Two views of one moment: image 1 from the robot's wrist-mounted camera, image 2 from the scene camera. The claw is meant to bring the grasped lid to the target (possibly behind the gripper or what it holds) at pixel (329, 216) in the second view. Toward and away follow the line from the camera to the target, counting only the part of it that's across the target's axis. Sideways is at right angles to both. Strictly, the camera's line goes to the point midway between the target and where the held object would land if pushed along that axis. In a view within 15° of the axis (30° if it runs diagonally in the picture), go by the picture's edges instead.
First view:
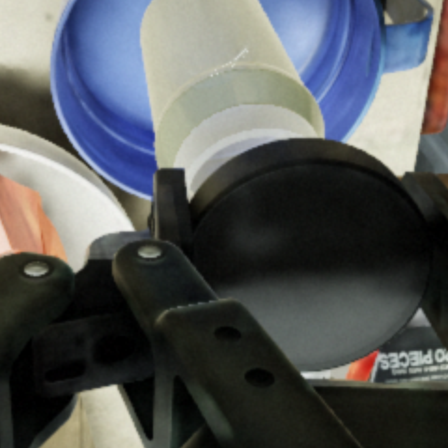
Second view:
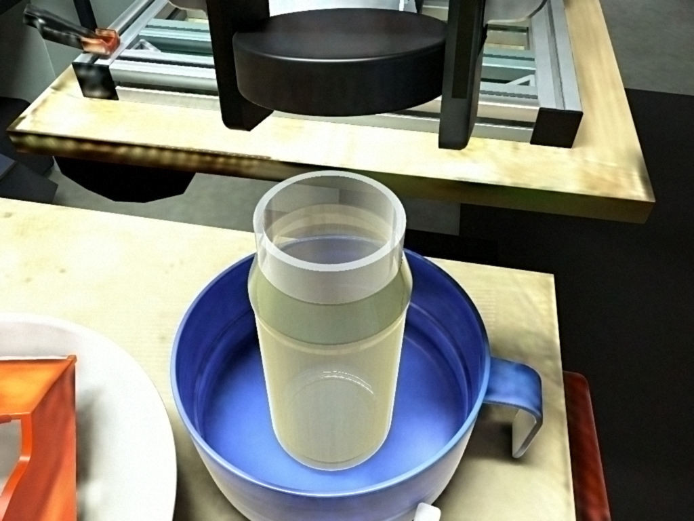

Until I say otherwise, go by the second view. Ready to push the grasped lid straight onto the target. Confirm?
No. Tilt the grasped lid's rear end 11° closer to the camera, pivoting on its leading end. Move the grasped lid 3.6 mm left and 10.8 mm closer to the camera. Then guide it straight on.
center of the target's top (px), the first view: (256, 194)
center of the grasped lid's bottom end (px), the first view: (295, 246)
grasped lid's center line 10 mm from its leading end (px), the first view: (304, 271)
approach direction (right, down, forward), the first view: [-0.04, -0.57, 0.82]
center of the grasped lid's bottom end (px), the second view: (344, 79)
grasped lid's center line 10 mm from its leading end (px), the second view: (343, 35)
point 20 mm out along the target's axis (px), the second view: (329, 152)
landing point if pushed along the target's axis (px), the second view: (343, 190)
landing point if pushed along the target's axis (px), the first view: (262, 158)
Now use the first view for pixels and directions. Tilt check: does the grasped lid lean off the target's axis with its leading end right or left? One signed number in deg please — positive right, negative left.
1
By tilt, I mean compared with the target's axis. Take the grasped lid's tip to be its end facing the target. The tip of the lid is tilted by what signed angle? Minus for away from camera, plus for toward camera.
-11°
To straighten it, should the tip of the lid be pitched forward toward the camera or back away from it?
The tip should be pitched forward toward the camera.
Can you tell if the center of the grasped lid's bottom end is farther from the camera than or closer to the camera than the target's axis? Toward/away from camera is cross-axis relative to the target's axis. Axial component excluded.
closer
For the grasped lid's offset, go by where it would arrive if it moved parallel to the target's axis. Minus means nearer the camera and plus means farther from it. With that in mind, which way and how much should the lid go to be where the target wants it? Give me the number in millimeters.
+10.4 mm
